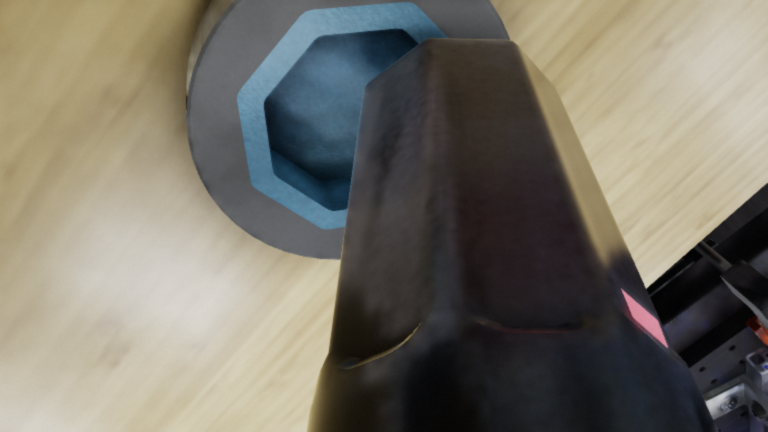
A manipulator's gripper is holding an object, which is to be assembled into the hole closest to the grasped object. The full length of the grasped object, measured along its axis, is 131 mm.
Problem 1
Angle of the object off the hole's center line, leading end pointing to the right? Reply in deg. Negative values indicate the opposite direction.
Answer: 14

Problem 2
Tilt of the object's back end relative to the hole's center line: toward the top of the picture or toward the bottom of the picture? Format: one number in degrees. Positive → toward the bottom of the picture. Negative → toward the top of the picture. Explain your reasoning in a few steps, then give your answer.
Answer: Leading end at (455, 114)
50 mm back along its center line: (477, 273)
If it were straight, that would be at (546, 215)
The difference has a component of 60.9 px toward the bottom of the picture
At about 3.83 px/mm, that's 60.9 / 3.83 = 15.9 mm
Its back end leans asin(15.9 / 50) = 19° that way, so its leading end points toward the top of the picture
Final answer: 19

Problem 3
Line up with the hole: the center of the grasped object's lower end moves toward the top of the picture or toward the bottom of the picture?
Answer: down

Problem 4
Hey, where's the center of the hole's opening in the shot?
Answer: (363, 127)

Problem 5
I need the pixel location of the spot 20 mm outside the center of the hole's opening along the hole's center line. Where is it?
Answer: (382, 160)

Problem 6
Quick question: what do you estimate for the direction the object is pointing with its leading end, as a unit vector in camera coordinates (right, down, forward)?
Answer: [-0.02, -0.80, 0.60]

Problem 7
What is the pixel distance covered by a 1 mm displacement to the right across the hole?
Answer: 3.5

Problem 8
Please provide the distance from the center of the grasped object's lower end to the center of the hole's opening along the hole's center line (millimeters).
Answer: 10.6

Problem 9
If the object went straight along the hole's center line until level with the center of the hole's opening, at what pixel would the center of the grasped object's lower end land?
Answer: (441, 99)
